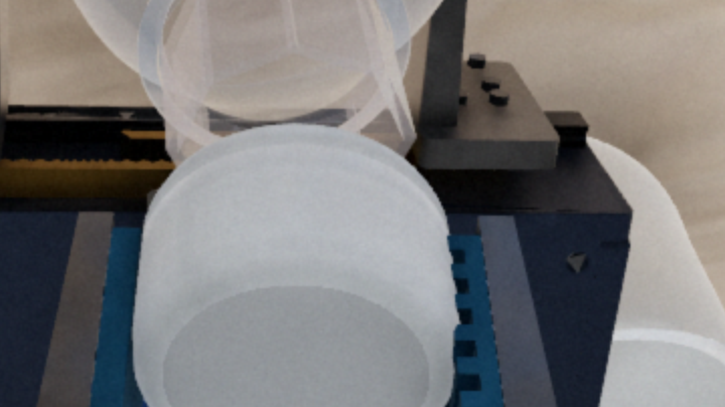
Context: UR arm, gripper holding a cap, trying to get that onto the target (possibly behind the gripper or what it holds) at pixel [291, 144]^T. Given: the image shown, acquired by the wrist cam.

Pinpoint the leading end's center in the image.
(295, 229)
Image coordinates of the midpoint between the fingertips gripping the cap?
(294, 276)
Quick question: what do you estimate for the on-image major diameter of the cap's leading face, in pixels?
291
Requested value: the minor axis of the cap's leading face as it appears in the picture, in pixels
214
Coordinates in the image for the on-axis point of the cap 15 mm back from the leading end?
(295, 329)
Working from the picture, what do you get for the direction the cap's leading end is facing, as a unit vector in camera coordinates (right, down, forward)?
[0.02, -0.63, 0.77]
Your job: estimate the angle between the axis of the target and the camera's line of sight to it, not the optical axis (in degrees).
40
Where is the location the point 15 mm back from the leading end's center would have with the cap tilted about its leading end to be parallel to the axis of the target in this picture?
(309, 331)
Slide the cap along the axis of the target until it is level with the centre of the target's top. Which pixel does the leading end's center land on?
(289, 184)
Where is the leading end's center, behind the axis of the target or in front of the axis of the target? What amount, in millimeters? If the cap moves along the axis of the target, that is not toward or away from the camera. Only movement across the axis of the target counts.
5.8 mm behind
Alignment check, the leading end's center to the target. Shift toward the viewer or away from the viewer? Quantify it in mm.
5.8 mm toward
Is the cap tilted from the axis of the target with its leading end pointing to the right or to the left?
right
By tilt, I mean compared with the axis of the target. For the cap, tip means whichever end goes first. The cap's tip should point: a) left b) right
a
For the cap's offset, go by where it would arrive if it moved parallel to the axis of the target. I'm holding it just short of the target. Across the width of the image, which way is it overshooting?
To the left.
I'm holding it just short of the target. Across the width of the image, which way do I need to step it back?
To the right.
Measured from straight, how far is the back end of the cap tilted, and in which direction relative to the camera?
2°, toward the camera
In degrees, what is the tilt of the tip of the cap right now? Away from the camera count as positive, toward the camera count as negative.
+2°
